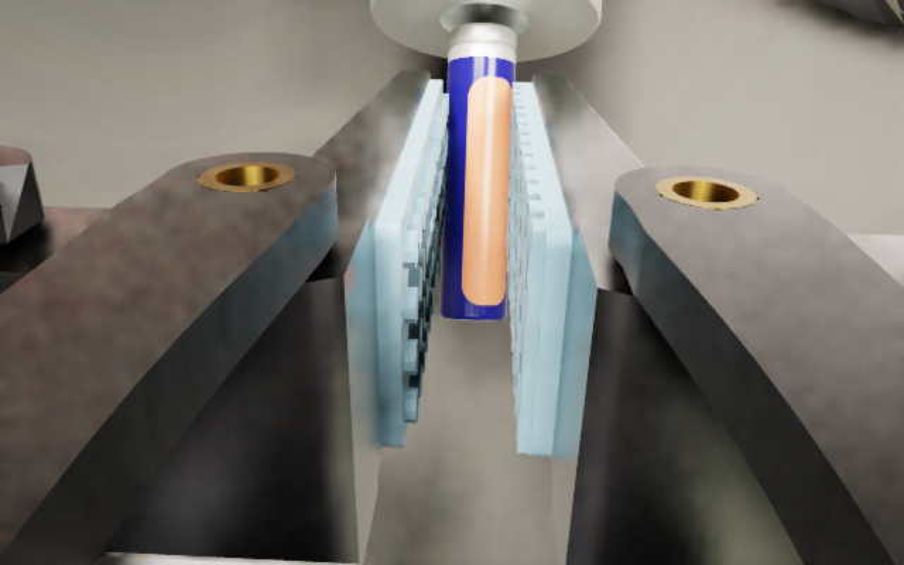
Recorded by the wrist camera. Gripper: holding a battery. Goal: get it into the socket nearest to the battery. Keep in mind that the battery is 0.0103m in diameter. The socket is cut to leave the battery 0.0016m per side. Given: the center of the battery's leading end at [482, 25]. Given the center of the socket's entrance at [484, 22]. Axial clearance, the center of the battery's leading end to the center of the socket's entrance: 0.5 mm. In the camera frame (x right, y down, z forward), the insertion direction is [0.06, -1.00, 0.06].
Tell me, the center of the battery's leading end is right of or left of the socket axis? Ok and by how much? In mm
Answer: 0 mm

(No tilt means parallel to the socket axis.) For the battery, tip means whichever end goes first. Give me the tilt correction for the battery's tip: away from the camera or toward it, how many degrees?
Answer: Away from the camera, 4.9°

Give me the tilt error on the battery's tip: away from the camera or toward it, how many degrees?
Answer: Toward the camera, 4.9°

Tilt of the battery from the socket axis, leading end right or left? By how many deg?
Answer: Left, 1.3°
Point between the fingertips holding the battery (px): [478, 156]
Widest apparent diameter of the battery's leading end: 67 px
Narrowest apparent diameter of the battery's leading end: 21 px
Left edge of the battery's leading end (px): [449, 25]
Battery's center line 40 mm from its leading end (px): [473, 289]
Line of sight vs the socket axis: 67.3°
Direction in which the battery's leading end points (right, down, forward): [0.03, -1.00, -0.03]
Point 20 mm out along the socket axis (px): [477, 153]
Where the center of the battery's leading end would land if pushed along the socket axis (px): [483, 22]
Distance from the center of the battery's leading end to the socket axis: 0 mm
